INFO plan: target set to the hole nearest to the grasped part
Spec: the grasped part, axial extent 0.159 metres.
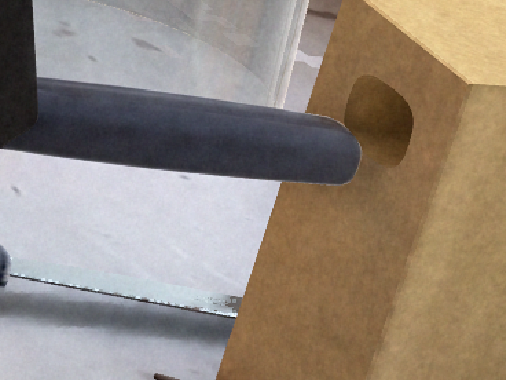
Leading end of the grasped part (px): [352, 153]
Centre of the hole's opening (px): [378, 120]
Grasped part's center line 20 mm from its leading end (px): [226, 139]
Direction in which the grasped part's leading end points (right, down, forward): [0.87, 0.09, 0.48]
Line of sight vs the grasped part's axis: 62°
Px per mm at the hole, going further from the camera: 4.3
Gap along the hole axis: 4.2 mm
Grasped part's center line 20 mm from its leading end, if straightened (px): [238, 146]
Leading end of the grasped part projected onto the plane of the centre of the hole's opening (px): [375, 154]
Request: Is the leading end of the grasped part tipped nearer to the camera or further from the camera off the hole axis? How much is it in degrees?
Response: 10° nearer
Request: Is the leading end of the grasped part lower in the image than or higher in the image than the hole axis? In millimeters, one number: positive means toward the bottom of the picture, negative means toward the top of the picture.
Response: 4.8
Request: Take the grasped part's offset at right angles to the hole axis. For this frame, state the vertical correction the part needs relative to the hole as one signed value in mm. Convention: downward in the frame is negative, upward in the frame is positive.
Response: +4.8 mm
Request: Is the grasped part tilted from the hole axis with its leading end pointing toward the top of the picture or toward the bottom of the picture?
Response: Down
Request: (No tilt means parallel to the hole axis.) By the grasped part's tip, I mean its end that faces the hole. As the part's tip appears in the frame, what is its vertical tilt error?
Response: Tip tilted down
